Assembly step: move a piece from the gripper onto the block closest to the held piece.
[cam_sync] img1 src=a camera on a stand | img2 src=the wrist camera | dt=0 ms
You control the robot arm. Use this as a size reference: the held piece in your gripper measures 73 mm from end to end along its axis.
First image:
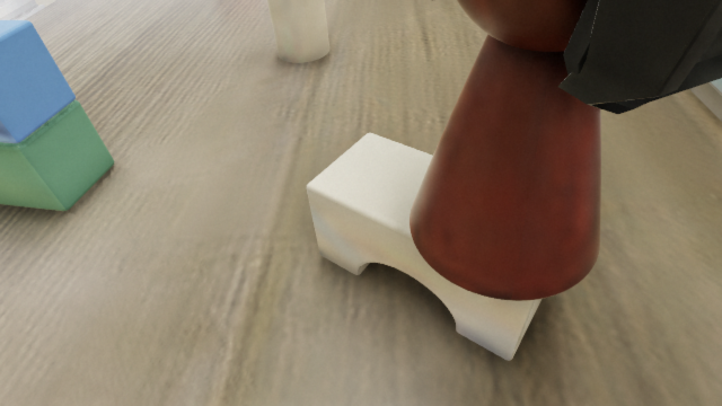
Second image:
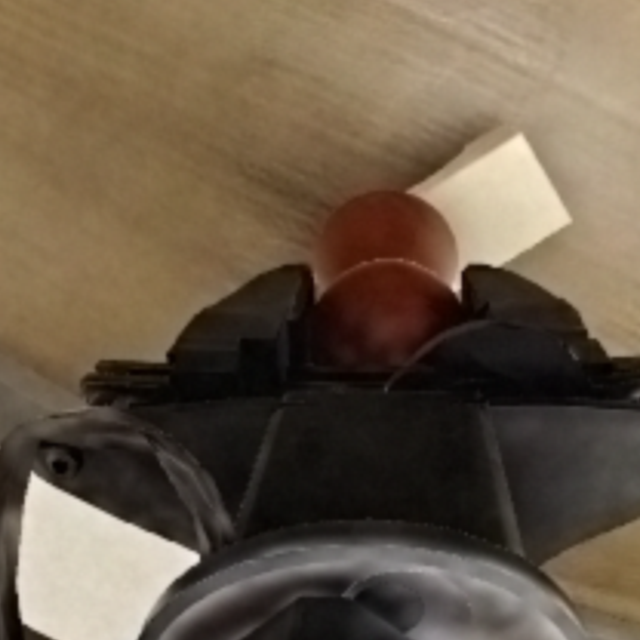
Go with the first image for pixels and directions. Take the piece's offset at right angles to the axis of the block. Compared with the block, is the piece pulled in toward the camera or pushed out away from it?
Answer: Pulled in

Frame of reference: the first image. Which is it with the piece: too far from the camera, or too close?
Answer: Too close to the camera, 11 mm.

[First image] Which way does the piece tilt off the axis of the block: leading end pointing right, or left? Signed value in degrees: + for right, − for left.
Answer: 1

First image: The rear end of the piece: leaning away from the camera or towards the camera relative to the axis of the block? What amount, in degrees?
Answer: 0°

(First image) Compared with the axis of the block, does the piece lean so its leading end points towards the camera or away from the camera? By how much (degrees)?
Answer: 0°

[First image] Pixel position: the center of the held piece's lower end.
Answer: (499, 227)

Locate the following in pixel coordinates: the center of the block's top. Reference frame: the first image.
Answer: (434, 195)

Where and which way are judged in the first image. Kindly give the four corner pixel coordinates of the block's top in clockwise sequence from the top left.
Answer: (303, 185), (367, 130), (581, 206), (537, 295)

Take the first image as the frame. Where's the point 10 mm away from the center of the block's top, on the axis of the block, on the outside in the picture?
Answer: (437, 163)

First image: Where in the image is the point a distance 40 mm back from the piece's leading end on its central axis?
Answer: (538, 48)

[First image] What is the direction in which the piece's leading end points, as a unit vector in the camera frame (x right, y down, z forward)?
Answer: [0.07, 0.72, 0.69]

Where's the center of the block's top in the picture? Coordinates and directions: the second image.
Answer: (452, 236)

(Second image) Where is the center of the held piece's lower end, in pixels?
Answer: (386, 259)

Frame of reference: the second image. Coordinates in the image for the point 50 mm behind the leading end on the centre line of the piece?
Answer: (388, 326)

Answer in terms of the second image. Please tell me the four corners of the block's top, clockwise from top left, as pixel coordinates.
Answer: (328, 250), (520, 131), (573, 221), (384, 335)

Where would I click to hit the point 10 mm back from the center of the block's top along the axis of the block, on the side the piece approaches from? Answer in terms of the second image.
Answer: (455, 246)

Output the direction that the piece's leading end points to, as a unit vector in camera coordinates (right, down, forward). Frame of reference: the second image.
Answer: [0.10, -0.16, 0.98]

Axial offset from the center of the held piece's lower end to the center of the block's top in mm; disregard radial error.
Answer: 3 mm

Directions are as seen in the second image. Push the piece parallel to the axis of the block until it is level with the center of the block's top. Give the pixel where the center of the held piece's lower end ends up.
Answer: (386, 256)

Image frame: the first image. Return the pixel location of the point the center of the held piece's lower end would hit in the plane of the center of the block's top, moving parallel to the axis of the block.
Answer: (496, 237)

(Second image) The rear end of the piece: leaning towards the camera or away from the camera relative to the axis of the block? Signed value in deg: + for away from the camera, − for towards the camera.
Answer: 0
